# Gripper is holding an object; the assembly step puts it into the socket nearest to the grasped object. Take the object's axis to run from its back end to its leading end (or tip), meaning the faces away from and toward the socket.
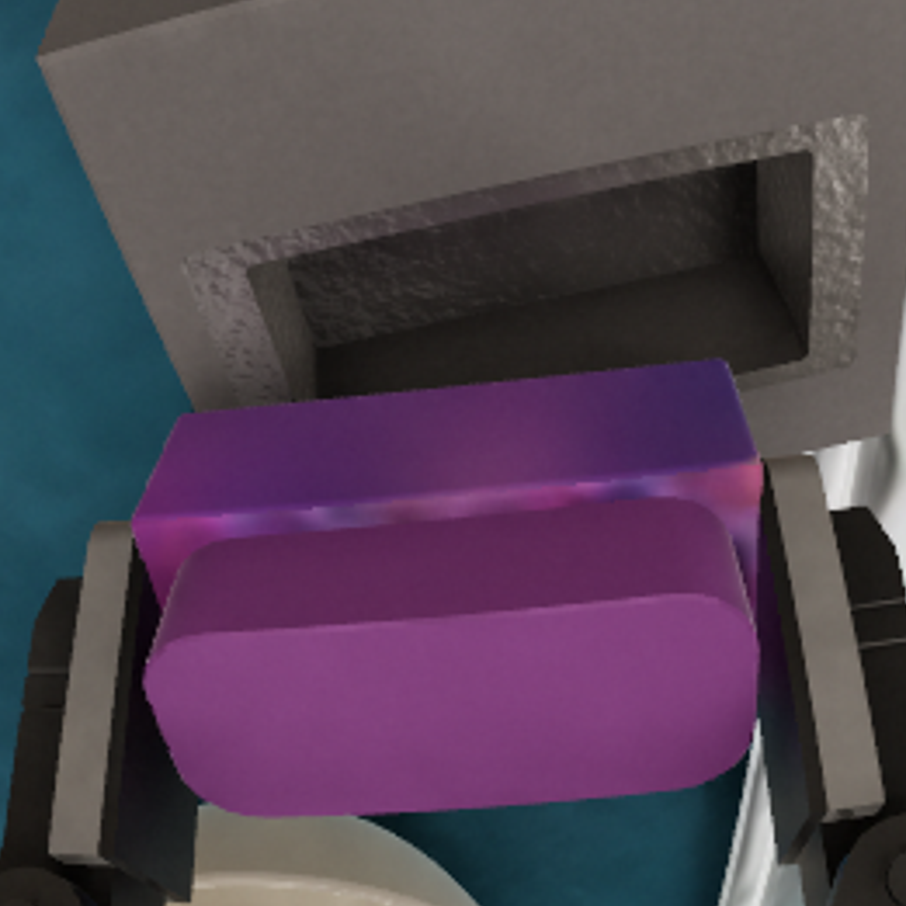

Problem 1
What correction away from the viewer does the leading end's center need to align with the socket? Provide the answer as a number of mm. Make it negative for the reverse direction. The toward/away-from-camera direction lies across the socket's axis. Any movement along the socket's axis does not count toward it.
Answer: -13
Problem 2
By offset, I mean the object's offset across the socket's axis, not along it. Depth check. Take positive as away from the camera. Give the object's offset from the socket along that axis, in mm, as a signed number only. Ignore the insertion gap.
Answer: +13
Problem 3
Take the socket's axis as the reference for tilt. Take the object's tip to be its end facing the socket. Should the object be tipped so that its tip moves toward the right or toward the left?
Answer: Its tip should move toward the left.
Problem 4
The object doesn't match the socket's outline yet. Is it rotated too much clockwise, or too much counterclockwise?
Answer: It's rotated too much clockwise.
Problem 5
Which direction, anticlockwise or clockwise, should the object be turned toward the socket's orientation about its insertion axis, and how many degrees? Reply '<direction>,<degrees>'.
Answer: anticlockwise,4
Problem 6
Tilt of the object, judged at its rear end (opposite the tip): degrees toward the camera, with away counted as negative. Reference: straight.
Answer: 15°
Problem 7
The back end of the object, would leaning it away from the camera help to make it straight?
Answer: Yes
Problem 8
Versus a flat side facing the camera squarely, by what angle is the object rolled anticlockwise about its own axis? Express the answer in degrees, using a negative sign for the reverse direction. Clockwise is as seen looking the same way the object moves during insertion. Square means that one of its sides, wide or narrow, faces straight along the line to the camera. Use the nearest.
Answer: 7
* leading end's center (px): [463, 498]
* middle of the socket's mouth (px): [550, 317]
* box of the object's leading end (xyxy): [176, 353, 726, 616]
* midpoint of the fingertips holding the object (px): [456, 546]
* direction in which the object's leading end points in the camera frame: [0.05, -0.47, 0.88]
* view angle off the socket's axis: 42°
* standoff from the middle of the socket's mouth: 13 mm
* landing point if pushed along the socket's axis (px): [451, 416]
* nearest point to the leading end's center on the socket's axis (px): [571, 397]
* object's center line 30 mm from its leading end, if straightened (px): [495, 723]
